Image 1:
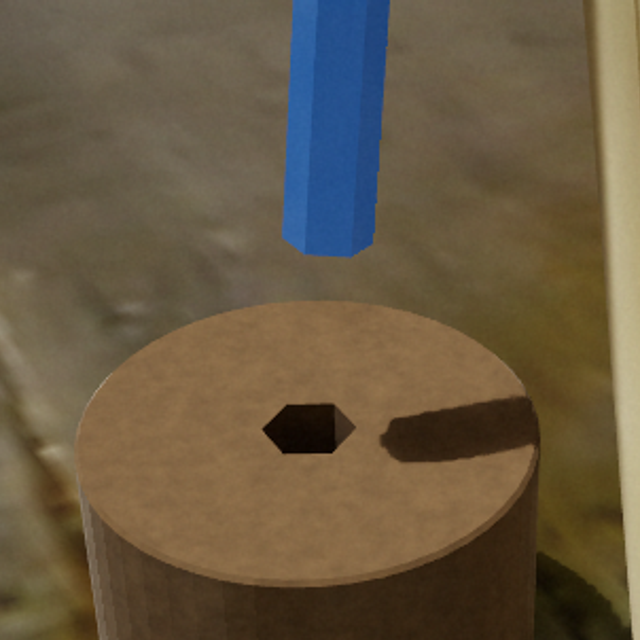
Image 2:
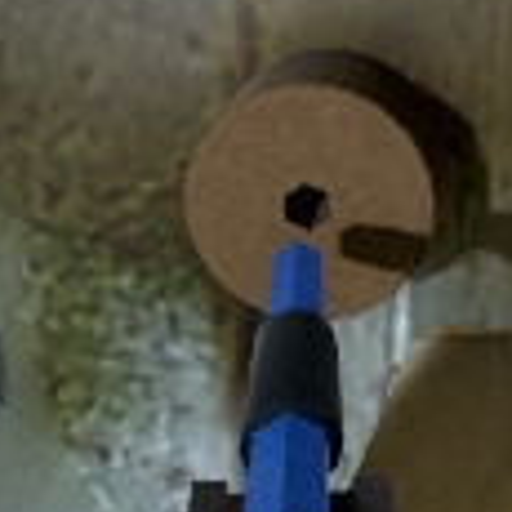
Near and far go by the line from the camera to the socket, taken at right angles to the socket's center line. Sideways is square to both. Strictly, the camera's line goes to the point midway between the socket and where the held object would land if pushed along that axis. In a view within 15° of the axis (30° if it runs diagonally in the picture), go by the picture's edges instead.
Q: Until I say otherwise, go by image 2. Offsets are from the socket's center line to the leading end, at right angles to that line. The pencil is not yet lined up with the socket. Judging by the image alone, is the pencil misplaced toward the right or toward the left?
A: Toward the right
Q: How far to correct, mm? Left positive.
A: 2.9 mm
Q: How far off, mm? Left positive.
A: -2.9 mm
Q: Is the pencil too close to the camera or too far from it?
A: Too far
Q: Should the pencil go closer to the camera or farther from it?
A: Closer
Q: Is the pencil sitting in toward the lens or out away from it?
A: out
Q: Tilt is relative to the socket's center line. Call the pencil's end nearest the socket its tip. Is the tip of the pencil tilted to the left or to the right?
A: The tip is tilted to the left.
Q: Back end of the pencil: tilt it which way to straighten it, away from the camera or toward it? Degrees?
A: Away from the camera, 9.6°
